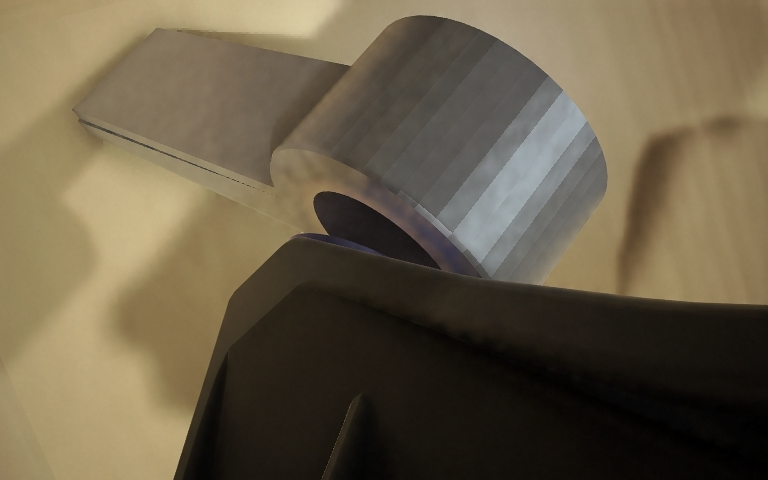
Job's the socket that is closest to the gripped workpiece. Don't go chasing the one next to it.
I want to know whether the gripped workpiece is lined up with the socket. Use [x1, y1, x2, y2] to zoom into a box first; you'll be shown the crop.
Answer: [250, 120, 570, 440]
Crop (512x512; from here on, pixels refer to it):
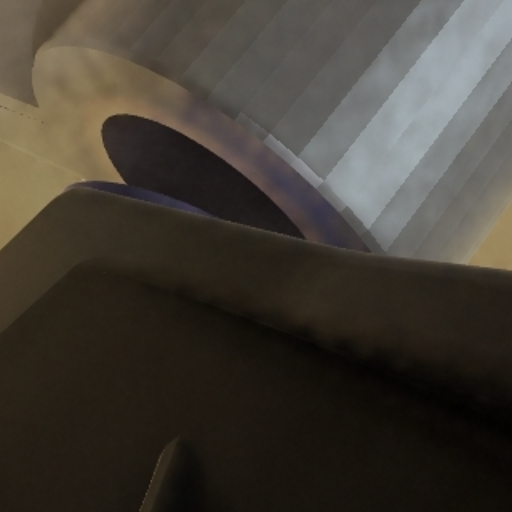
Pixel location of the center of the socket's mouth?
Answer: (211, 212)
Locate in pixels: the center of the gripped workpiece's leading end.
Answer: (177, 244)
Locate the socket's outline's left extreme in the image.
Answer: (102, 124)
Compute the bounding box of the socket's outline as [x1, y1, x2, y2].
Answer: [101, 114, 327, 303]
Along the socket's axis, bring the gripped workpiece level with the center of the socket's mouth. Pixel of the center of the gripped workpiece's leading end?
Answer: (214, 199)
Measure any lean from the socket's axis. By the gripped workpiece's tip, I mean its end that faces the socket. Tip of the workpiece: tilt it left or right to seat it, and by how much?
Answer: Right by 15°
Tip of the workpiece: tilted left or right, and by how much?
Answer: Left by 15°
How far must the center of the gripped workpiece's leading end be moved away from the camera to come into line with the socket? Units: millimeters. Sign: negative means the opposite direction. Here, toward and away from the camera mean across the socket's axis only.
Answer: 3
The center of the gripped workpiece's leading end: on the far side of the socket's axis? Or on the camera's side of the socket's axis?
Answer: Camera's side
